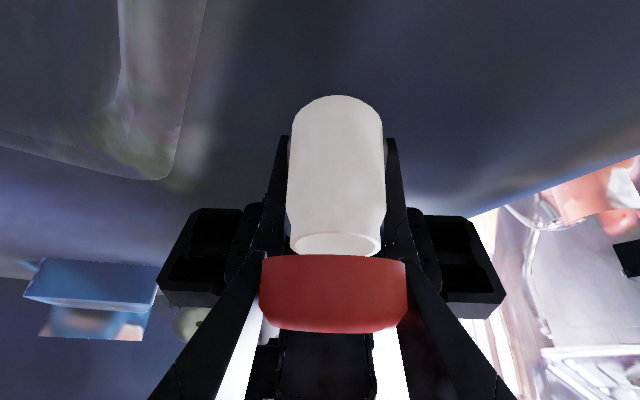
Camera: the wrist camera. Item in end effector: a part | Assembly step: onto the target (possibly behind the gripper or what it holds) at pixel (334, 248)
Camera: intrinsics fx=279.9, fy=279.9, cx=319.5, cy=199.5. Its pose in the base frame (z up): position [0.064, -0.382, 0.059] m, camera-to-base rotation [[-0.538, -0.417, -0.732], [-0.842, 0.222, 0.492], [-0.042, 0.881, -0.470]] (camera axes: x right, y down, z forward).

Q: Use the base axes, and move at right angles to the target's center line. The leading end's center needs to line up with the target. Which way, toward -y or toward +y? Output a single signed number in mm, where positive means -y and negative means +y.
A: -8.2

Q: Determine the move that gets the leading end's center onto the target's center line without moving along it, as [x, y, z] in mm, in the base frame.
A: [-15.4, 8.2, 0.0]

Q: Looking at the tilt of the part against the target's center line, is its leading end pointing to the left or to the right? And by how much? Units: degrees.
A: Left, 0.3 degrees

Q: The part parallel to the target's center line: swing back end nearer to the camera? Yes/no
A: Yes

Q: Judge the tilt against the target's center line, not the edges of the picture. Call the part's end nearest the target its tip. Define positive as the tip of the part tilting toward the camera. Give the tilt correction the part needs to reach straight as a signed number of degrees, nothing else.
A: -9.1

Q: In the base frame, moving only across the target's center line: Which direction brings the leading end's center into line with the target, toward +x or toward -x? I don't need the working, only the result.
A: -x

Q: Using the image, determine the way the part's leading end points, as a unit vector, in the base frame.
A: [0.14, -0.07, -0.99]

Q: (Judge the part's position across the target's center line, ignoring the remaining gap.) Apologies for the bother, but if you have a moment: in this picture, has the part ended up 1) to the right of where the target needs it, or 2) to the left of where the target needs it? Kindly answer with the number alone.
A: 2

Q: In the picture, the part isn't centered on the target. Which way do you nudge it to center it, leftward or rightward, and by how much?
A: Rightward, 0.7 mm

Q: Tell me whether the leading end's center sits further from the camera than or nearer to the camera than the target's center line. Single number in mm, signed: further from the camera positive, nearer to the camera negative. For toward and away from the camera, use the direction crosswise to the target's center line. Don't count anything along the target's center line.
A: -17.5
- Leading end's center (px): [332, 264]
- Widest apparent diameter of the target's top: 91 px
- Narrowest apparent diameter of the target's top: 29 px
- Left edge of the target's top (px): [289, 246]
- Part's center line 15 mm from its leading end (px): [331, 318]
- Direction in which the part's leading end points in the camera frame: [0.03, -0.94, 0.33]
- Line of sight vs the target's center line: 71.6 degrees
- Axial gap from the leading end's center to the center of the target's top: 10.9 mm
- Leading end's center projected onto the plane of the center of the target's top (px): [333, 230]
